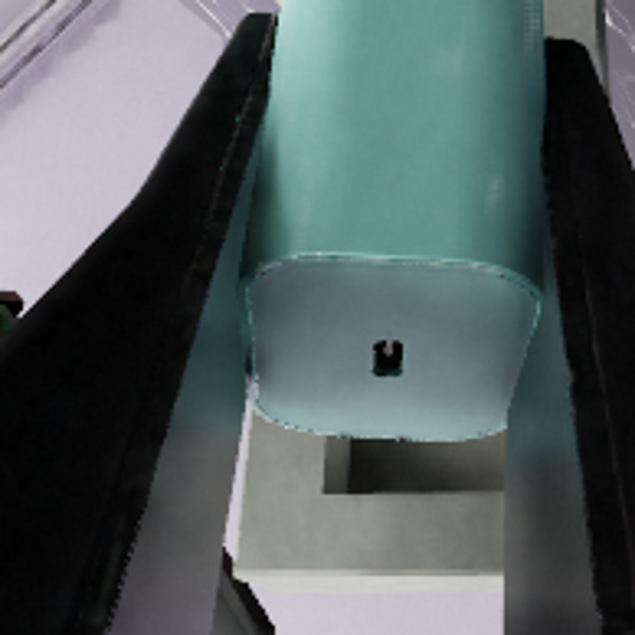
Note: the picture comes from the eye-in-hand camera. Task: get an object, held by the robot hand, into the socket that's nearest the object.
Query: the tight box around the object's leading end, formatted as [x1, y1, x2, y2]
[287, 79, 481, 444]
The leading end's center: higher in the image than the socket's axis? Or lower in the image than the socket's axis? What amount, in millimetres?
0.0 mm
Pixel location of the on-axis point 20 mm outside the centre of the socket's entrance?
(408, 265)
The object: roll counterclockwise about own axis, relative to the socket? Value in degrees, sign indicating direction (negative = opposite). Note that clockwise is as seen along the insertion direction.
-1
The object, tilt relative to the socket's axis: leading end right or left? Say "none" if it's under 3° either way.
left
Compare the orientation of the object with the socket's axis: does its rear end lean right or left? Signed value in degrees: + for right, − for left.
13
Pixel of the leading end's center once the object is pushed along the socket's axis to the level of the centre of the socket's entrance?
(437, 308)
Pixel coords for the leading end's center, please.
(394, 243)
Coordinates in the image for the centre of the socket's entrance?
(437, 308)
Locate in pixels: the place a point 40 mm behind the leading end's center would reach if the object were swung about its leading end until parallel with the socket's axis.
(310, 115)
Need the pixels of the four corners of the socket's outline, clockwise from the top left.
(345, 155), (537, 146), (546, 491), (321, 494)
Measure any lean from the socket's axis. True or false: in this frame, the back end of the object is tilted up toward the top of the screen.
True
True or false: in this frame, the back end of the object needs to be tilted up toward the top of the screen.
False
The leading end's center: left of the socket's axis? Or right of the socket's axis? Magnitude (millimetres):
0.0 mm
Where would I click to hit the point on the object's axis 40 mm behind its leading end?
(410, 55)
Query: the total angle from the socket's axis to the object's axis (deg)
16°
